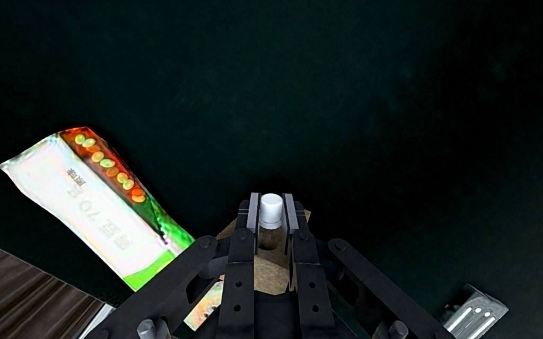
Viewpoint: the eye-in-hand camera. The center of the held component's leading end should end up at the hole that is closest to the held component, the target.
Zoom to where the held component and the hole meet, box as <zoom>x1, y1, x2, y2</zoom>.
<zoom>220, 170, 320, 270</zoom>
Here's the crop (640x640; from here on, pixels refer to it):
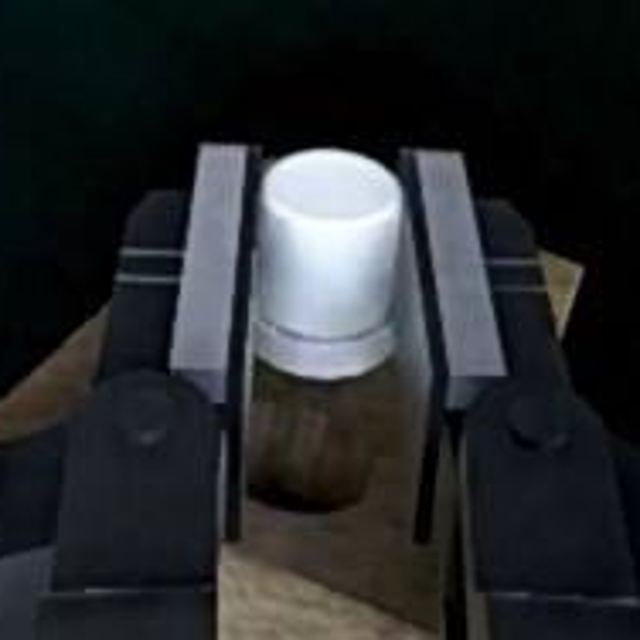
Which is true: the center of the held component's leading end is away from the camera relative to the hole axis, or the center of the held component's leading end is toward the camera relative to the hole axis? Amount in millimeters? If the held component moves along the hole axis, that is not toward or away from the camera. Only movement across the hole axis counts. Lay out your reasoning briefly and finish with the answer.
Leading end at (319, 324), hole at (287, 454)
Gap along the axis ≈ 12.1 mm
Pushed straight in, it lands at (295, 415)
Its miss has a component of 38.9 px away from the camera
Scale that way ≈ 5.05 px/mm
Offset = 38.9 / 5.05 = 7.7 mm
Answer: away, 7.7 mm
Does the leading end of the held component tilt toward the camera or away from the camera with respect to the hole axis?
away
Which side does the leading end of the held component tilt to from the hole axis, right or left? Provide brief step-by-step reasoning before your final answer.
Leading end at (319, 324)
10 mm back along its center line: (326, 252)
If it were straight, that would be at (341, 246)
The difference has a component of 12.7 px left
At about 9.07 px/mm, that's 12.7 / 9.07 = 1.4 mm
Its back end leans asin(1.4 / 10) = 8° that way, so its leading end points right
Answer: right
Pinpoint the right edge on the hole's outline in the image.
(375, 479)
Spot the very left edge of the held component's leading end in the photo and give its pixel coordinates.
(239, 311)
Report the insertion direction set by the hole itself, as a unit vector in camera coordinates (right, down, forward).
[-0.24, 0.93, 0.27]
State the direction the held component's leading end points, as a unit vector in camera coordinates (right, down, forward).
[-0.07, 0.90, 0.44]
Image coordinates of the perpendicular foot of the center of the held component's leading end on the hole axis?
(313, 359)
